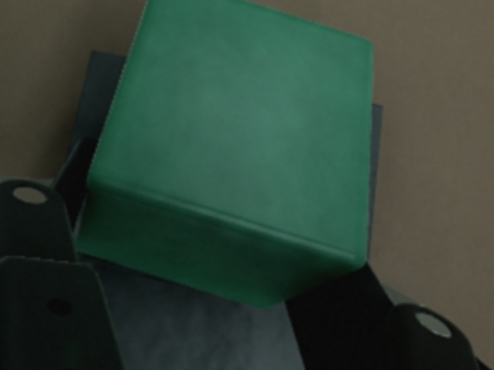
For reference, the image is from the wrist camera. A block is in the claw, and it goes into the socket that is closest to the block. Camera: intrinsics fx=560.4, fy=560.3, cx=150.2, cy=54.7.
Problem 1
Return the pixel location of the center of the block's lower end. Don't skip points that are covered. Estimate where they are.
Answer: (190, 186)
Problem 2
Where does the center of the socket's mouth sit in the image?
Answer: (187, 189)
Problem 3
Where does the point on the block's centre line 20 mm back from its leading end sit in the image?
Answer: (209, 158)
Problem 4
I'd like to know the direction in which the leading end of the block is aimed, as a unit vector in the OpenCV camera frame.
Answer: [-0.17, 0.53, 0.83]
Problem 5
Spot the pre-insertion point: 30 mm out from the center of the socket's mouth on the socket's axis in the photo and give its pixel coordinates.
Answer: (193, 184)
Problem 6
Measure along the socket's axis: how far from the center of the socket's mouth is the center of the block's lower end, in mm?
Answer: Can't tell exactly when looking along the axis: roughly 0 to 12 mm. A side view would help.
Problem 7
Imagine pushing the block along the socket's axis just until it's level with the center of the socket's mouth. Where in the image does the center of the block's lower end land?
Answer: (188, 188)
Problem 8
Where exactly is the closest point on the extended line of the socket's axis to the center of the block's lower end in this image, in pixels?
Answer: (189, 187)
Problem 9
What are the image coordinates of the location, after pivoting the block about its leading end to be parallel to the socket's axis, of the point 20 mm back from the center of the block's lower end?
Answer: (195, 182)
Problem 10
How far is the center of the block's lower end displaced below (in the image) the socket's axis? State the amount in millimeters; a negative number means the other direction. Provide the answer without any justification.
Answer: -0.4
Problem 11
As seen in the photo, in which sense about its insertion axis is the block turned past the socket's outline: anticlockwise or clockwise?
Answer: clockwise
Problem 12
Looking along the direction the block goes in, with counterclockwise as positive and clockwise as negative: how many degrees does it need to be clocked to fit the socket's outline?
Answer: 5°
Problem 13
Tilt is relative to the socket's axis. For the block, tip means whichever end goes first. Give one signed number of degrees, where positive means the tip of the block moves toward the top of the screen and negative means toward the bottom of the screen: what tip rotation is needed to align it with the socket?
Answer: 16
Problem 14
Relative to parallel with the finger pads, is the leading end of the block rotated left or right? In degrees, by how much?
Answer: 0°
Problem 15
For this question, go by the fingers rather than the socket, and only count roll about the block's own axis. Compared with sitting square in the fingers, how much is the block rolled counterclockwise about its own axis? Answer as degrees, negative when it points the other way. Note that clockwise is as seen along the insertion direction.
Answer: 0
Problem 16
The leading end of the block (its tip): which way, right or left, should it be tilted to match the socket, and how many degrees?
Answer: Right, 11°
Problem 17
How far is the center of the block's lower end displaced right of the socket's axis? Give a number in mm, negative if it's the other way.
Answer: 0.3
